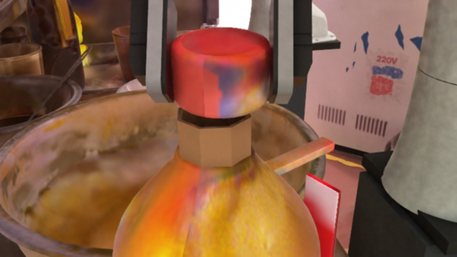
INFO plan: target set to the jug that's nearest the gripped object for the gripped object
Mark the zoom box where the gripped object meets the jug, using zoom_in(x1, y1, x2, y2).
zoom_in(160, 20, 310, 170)
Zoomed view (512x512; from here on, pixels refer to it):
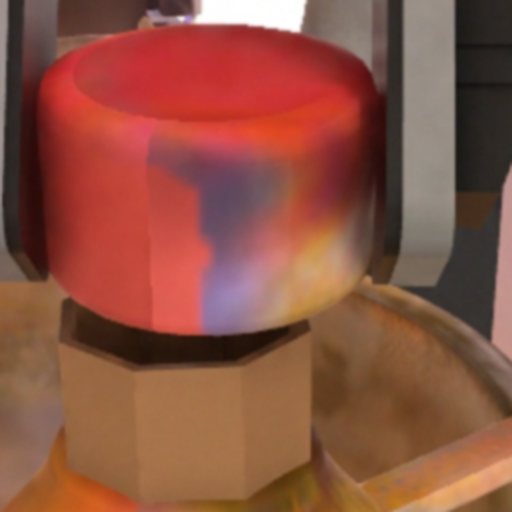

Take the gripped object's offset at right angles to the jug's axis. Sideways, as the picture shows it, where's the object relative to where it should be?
Too far right

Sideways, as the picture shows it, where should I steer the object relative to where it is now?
Further left

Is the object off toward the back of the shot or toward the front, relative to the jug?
Toward the front

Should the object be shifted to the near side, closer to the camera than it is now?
No

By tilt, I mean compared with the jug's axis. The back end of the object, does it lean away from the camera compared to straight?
No

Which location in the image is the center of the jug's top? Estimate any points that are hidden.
(182, 314)

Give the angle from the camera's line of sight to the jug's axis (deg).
66

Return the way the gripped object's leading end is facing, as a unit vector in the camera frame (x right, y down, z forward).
[0.01, 0.85, 0.53]

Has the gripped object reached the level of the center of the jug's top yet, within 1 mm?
No

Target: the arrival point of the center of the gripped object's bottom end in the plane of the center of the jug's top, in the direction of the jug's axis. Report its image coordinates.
(211, 322)

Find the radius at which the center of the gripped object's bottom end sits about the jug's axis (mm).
4.1
